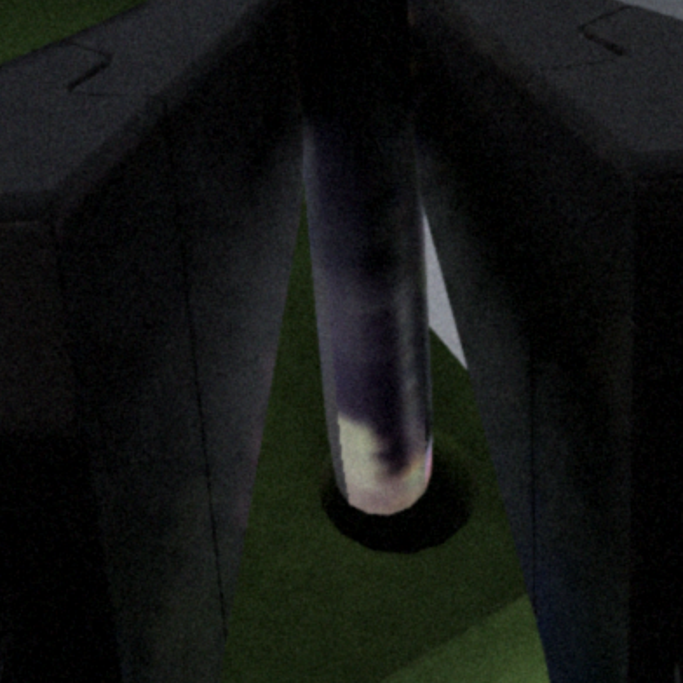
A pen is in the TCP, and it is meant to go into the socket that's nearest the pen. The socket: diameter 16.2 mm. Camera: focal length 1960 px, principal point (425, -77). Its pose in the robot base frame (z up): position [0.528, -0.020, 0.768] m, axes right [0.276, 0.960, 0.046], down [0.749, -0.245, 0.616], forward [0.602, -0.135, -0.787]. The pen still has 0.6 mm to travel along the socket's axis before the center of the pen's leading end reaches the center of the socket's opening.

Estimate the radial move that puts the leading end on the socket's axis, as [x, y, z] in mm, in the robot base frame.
[0.5, 1.5, 0.4]
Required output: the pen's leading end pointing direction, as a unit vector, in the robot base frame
[0.96, -0.25, -0.12]
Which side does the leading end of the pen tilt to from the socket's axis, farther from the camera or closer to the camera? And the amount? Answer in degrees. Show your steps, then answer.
Leading end at (383, 477)
50 mm back along its center line: (362, 168)
If it were straight, that would be at (401, 112)
The difference has a component of 53.7 px closer to the camera
At about 8.45 px/mm, that's 53.7 / 8.45 = 6.4 mm
Its rear end leans asin(6.4 / 50) = 7° that way, so its leading end points farther from the camera
Final answer: 7° farther
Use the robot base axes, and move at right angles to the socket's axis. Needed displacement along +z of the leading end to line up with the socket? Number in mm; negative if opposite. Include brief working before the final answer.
Move right ≈ 1.6 mm, along [0.32, 0.95, 0.08]
Move farther from the camera ≈ -0.3 mm, along [0.02, 0.07, -1.00]
z: 1.6 × 0.08 + -0.3 × -1.0 = 0.4 mm
Final answer: 0.4
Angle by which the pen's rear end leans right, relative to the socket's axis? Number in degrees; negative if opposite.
-3
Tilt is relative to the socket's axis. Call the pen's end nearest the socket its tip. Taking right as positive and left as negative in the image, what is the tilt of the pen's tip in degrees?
3°
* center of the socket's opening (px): (398, 484)
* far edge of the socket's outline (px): (402, 418)
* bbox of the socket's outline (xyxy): [319, 418, 477, 553]
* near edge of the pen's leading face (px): (381, 521)
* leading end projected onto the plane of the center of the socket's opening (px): (383, 480)
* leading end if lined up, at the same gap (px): (398, 480)
